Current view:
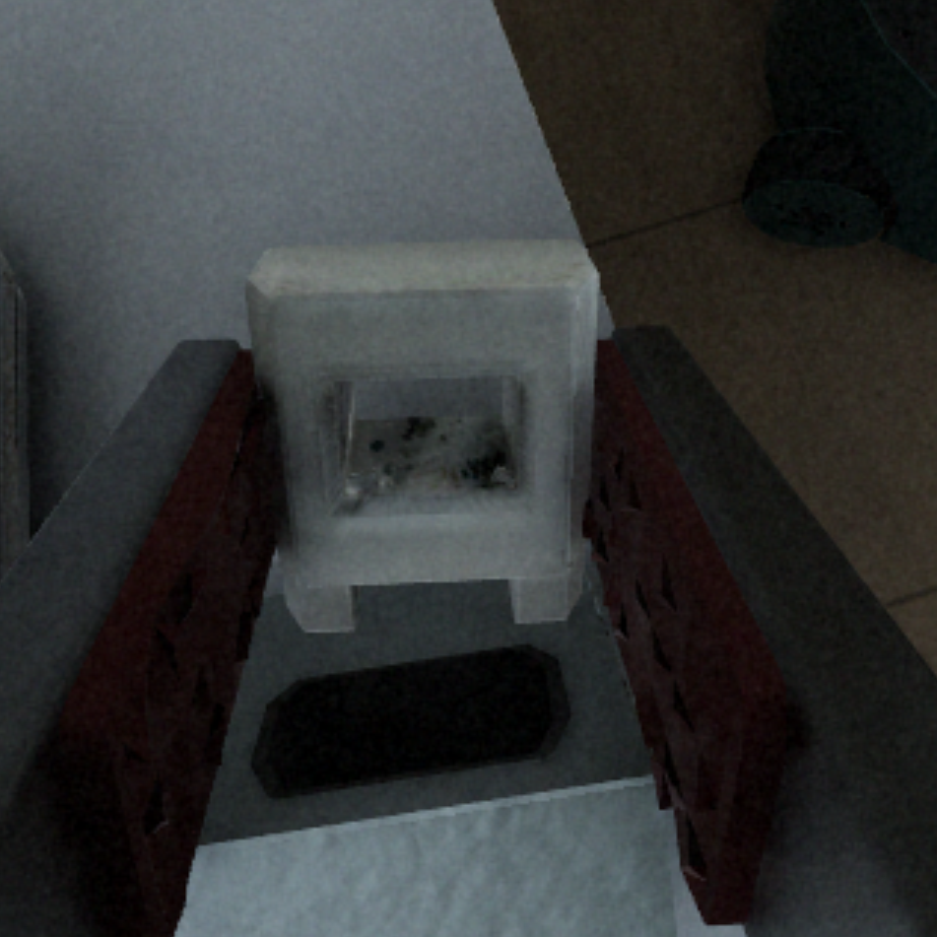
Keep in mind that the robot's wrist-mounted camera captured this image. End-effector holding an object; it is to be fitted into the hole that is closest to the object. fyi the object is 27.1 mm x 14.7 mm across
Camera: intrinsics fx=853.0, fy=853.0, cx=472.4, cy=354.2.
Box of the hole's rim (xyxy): [266, 651, 556, 789]
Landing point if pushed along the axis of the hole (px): [456, 718]
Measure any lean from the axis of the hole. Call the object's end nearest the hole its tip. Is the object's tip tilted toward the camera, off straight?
No.
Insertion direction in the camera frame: [0.14, 0.96, 0.26]
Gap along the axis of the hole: 13 mm
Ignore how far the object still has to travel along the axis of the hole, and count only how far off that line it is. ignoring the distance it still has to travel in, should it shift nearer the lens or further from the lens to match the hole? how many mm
further from the lens, 2 mm
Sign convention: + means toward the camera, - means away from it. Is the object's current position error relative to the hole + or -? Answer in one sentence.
The error is +.
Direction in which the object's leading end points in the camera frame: [0.02, 0.92, 0.39]
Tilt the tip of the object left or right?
Right
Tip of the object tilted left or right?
Left
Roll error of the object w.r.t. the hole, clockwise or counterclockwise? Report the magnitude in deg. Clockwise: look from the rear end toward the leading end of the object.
0.8 degrees clockwise
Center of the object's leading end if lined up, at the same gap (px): [390, 596]
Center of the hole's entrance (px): [412, 714]
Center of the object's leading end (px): [435, 598]
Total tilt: 10.4 degrees
